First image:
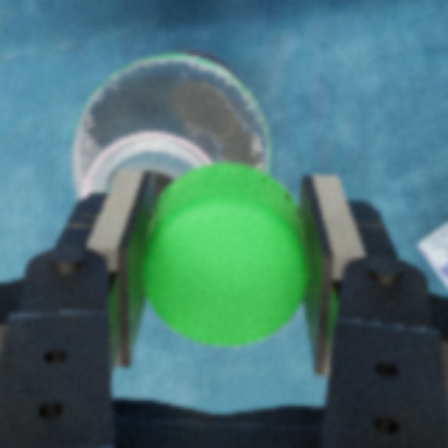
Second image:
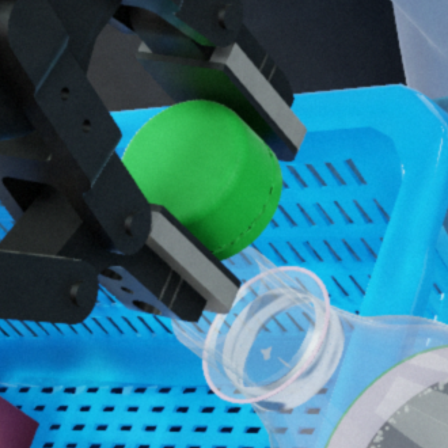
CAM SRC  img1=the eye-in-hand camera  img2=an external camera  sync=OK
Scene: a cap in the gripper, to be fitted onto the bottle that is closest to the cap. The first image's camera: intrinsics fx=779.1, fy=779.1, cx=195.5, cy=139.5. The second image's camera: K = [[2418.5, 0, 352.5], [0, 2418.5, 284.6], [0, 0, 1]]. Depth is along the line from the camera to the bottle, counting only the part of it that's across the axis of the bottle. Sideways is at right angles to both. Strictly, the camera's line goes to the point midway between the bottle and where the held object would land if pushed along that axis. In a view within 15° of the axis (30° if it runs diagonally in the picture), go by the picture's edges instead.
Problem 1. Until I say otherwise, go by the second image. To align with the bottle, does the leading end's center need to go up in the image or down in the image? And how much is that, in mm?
down, 15 mm
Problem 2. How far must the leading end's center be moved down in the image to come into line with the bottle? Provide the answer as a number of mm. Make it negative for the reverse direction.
+15
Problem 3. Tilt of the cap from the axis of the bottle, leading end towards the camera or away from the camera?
away
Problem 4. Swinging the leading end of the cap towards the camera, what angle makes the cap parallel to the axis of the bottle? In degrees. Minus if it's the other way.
+11
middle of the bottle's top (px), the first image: (146, 221)
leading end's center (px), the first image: (226, 235)
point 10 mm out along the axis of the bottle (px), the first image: (141, 233)
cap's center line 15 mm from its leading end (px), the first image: (224, 273)
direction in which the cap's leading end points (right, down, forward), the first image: [0.06, -0.33, 0.94]
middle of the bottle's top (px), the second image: (218, 295)
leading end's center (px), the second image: (216, 199)
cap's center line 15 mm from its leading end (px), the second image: (182, 164)
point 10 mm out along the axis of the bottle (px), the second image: (189, 272)
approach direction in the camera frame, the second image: [0.56, 0.49, 0.67]
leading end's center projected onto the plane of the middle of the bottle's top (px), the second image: (248, 226)
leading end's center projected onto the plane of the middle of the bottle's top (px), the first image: (225, 221)
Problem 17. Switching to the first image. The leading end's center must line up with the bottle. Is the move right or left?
left
